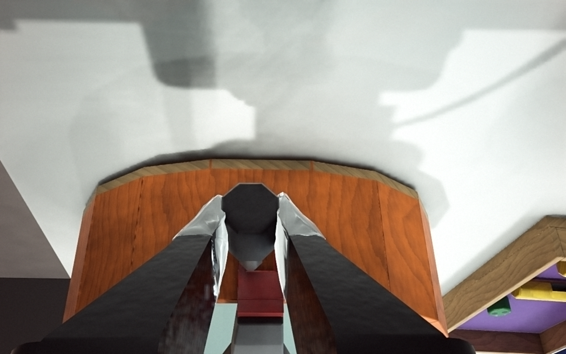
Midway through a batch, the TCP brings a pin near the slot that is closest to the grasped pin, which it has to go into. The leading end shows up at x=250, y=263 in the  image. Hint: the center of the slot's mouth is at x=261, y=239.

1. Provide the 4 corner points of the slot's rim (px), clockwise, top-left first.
x=247, y=209, x=274, y=210, x=275, y=270, x=246, y=270

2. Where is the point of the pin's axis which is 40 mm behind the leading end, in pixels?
x=250, y=210

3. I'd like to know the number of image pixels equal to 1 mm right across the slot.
2.7

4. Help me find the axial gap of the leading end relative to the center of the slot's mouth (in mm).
1.8 mm

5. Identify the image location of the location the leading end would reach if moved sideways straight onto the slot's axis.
x=261, y=237

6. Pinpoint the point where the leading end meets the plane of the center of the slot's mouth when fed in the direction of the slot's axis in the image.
x=250, y=266

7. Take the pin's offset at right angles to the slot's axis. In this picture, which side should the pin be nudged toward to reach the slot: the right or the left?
It should be nudged toward the right.

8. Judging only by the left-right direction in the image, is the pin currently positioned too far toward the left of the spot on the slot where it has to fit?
Yes

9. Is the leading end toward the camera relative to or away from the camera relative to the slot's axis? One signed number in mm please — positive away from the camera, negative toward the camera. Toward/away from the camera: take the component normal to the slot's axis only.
-10.6

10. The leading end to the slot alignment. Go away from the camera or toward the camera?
away

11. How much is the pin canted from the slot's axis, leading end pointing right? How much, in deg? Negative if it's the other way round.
0
